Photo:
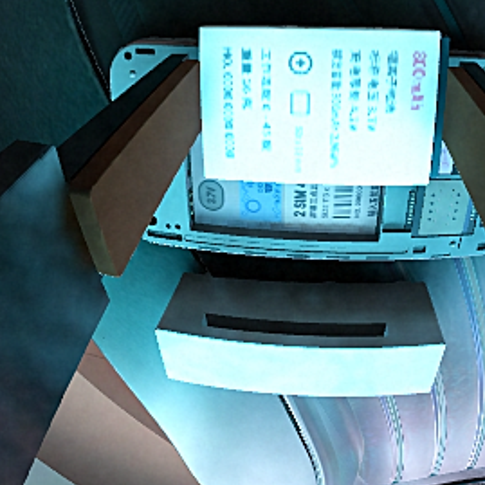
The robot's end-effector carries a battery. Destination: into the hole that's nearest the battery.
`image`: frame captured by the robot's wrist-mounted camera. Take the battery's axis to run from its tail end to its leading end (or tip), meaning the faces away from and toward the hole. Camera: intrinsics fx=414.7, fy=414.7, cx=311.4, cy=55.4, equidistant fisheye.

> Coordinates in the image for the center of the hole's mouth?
(294, 328)

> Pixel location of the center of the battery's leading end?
(320, 180)

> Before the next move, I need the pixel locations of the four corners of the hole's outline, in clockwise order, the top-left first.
(205, 312), (386, 323), (388, 336), (200, 325)

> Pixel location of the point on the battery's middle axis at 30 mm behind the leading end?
(323, 42)

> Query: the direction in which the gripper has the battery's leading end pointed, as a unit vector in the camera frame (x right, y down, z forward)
[-0.02, 0.99, 0.13]

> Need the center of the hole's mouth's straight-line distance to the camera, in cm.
12.4 cm

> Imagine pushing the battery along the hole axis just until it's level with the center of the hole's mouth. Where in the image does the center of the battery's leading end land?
(312, 336)

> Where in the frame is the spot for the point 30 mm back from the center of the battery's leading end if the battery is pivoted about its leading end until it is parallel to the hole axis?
(325, 43)

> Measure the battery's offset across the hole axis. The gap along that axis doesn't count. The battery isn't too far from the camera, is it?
No, it isn't.

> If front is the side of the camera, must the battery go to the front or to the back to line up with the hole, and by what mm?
To the back, 3.1 mm.

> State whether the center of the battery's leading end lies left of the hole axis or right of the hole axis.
right

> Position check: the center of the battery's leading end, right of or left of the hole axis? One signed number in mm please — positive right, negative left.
+5.1

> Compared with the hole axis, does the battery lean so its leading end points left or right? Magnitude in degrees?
right, 1°
